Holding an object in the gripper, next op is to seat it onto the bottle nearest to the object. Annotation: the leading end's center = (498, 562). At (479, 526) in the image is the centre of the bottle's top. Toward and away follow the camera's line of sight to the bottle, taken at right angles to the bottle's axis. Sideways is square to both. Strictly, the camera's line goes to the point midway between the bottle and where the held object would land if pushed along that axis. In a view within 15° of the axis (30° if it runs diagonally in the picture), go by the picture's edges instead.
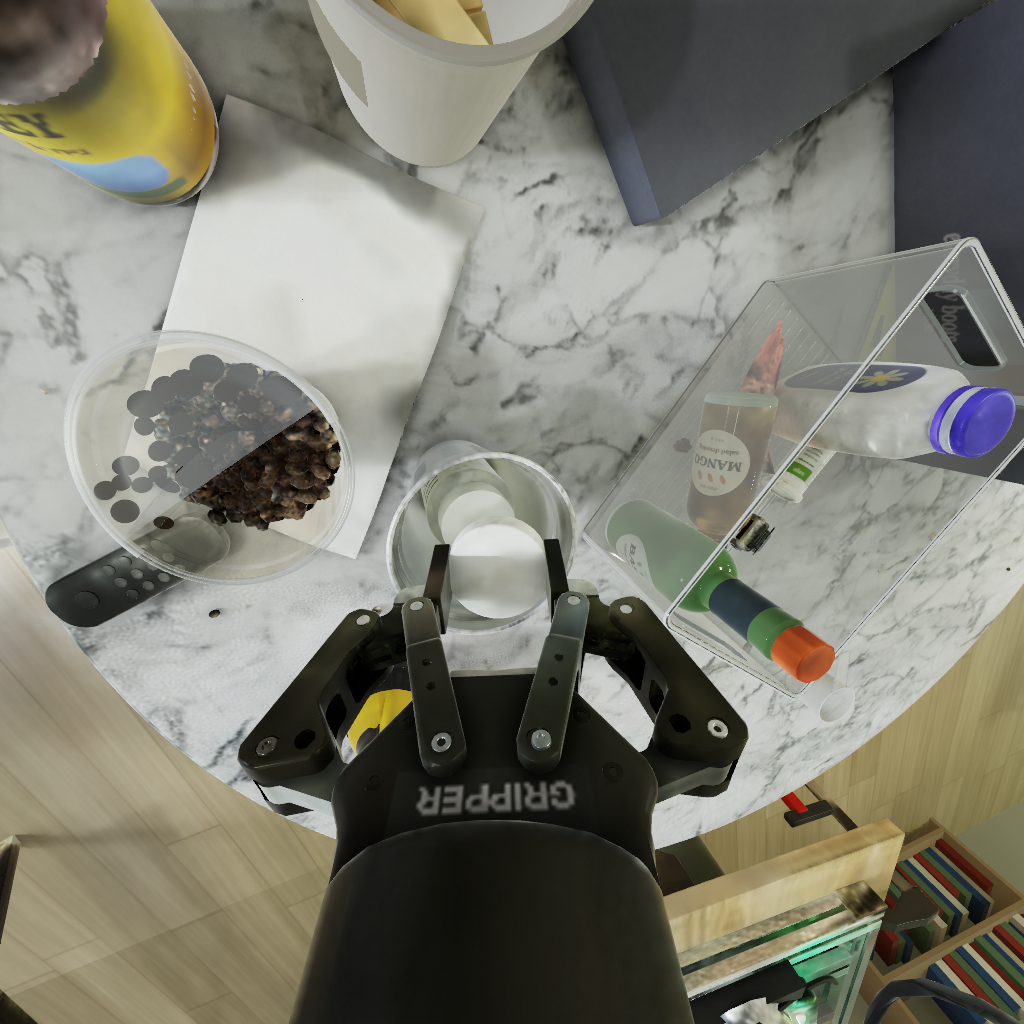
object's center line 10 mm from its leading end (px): (498, 570)
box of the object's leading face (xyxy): [449, 515, 547, 605]
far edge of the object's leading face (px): (517, 602)
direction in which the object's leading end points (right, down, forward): [0.01, -0.29, 0.96]
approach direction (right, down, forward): [-0.25, -0.33, 0.91]
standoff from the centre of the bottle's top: 33.5 mm
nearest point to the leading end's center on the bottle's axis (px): (492, 552)
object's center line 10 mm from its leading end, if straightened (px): (503, 571)
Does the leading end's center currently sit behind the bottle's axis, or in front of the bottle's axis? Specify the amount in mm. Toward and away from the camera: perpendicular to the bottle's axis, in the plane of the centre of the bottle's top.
6.5 mm behind
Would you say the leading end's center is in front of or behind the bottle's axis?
behind
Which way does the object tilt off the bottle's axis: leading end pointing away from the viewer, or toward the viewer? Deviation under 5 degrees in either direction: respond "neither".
away
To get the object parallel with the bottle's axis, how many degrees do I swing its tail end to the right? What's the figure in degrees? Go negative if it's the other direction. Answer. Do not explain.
12
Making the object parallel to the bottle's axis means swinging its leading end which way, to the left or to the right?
left
